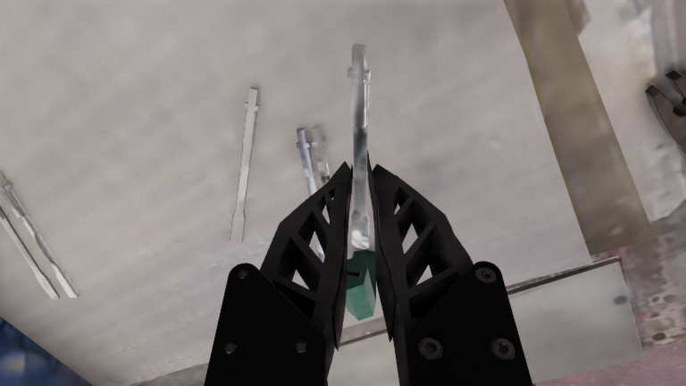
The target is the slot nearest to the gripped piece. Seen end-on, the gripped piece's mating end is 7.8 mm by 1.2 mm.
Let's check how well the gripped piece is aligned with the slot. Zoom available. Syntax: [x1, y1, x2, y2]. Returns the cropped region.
[310, 180, 410, 280]
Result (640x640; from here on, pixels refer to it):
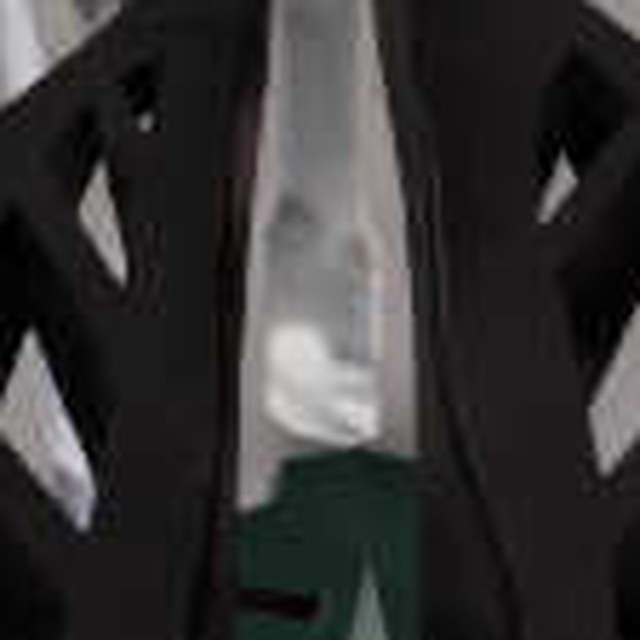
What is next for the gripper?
Tilt the gripped piece's rear end 10° left and 13° closer to the camera, pivoting on its leading end. Twist it 5° counterclockwise, as seen from its rear end. Shift the gripped piece 7.4 mm left and 6.2 mm closer to the camera. Then guide it straight in.
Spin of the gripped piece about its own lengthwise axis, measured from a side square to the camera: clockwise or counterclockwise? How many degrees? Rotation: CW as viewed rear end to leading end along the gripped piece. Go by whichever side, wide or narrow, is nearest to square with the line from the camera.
Clockwise, 18°
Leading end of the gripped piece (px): (320, 434)
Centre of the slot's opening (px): (260, 599)
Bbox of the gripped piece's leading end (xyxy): [266, 414, 376, 452]
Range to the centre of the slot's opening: 21.1 cm
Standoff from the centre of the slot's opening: 10.0 mm
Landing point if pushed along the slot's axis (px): (335, 491)
